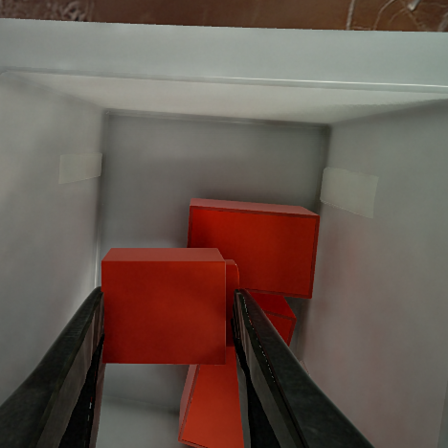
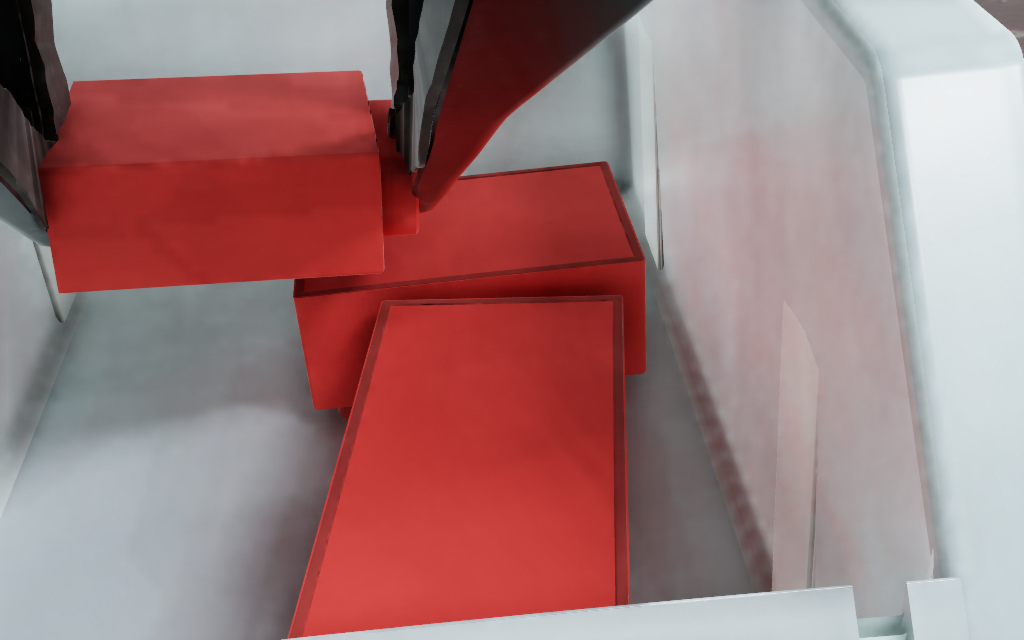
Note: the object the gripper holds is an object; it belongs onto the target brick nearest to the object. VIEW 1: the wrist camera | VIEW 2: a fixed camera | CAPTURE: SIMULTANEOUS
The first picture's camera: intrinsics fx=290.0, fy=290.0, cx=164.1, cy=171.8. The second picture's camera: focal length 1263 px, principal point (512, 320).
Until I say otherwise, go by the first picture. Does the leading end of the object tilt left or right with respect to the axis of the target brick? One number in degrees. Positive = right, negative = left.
-5
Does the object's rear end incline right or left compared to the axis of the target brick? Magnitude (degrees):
Right, 5°
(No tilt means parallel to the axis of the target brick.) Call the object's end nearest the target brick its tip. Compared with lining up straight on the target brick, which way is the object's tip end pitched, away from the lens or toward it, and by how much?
Away from the lens, 3°
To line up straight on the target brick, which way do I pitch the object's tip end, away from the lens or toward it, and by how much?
Toward the lens, 3°
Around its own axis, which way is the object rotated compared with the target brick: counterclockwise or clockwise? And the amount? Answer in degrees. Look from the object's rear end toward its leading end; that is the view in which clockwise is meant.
Counterclockwise, 4°
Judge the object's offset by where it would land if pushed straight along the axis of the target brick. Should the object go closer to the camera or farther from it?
Closer
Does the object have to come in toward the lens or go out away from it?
in
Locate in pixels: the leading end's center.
(164, 291)
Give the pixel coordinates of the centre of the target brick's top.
(250, 251)
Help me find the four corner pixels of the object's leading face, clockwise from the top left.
(111, 247), (217, 247), (217, 336), (112, 334)
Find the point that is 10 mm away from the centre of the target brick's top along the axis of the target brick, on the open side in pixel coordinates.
(255, 261)
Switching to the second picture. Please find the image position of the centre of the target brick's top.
(462, 223)
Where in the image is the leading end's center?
(228, 229)
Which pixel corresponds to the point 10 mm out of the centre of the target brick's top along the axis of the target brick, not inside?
(456, 161)
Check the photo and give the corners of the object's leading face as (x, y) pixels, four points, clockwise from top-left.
(90, 190), (367, 175), (385, 274), (58, 296)
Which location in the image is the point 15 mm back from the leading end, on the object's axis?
(216, 120)
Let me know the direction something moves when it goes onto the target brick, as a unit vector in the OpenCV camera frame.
[0.06, 0.84, 0.54]
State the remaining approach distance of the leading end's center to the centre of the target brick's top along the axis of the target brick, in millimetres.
10.3 mm
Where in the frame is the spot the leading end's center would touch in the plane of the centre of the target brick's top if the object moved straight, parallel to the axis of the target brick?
(242, 296)
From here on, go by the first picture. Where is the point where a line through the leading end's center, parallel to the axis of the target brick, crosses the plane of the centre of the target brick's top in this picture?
(167, 279)
